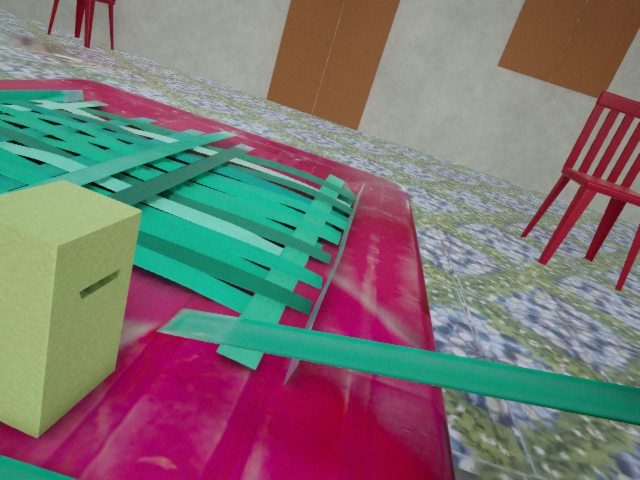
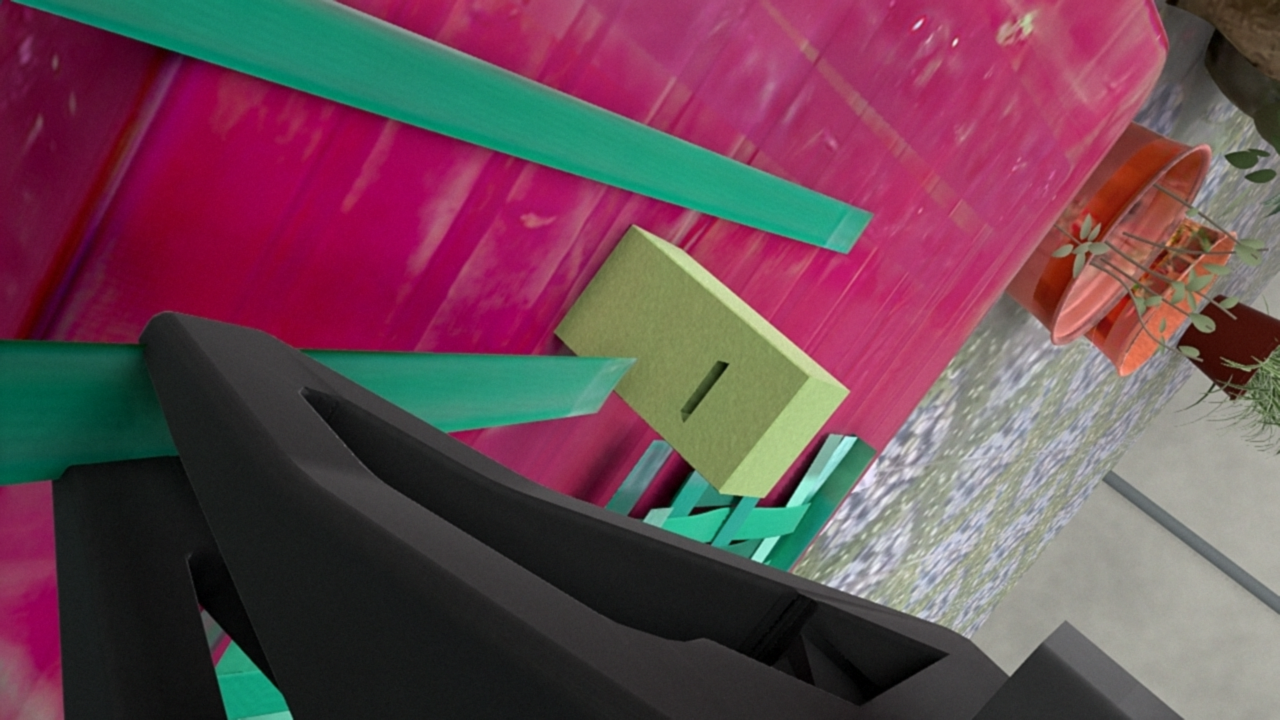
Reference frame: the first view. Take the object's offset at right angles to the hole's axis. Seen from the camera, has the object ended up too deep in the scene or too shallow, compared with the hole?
Too deep

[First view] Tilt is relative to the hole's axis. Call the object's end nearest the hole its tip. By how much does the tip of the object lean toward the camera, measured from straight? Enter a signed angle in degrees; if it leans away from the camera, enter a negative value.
-10°

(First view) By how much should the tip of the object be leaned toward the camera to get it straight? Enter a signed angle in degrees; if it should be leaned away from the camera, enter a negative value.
10°

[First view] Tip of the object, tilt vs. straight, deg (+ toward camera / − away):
-10°

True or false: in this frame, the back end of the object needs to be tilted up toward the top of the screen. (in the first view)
False

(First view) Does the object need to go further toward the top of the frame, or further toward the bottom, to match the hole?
Further toward the top

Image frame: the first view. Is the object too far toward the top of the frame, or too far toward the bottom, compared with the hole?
Too far toward the bottom
